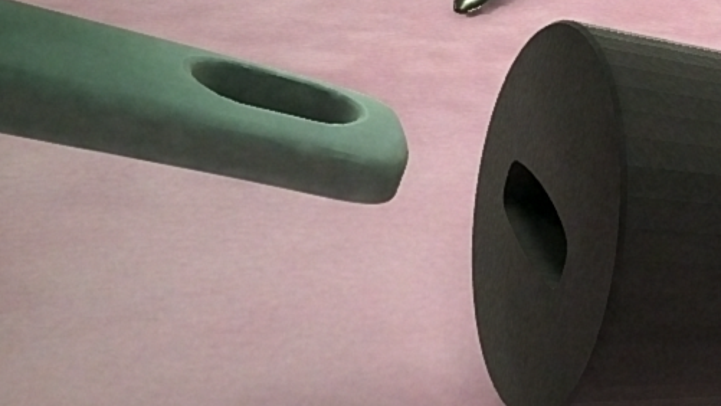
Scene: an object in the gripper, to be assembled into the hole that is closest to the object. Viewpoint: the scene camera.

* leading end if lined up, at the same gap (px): [408, 210]
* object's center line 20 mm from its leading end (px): [209, 107]
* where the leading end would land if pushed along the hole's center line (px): [515, 164]
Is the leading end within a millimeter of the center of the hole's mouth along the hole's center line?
no
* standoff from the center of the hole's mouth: 1.45 cm
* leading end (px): [397, 152]
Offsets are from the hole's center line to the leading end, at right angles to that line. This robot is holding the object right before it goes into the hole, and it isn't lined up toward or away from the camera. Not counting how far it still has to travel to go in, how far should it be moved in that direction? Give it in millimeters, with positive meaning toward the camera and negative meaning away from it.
+7.9 mm
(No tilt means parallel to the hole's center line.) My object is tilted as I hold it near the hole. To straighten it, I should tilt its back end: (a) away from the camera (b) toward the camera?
a
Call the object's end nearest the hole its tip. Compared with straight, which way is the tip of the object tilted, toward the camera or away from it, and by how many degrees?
Away from the camera, 4°
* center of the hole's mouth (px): [532, 219]
